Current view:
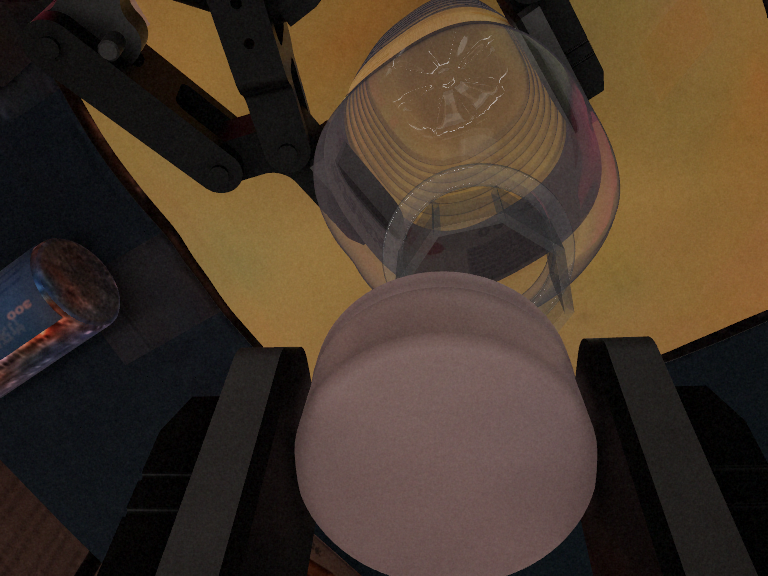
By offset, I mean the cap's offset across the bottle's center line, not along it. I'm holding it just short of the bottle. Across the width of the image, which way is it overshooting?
To the left.
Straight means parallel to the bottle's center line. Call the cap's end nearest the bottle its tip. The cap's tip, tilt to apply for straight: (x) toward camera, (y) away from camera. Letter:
x
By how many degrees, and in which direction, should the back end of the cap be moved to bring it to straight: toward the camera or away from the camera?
1.7°, away from the camera
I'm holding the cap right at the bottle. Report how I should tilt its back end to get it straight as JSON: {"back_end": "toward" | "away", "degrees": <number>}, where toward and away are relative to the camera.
{"back_end": "away", "degrees": 1.7}
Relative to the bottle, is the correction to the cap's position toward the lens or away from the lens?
Toward the lens
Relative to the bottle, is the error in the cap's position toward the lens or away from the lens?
Away from the lens
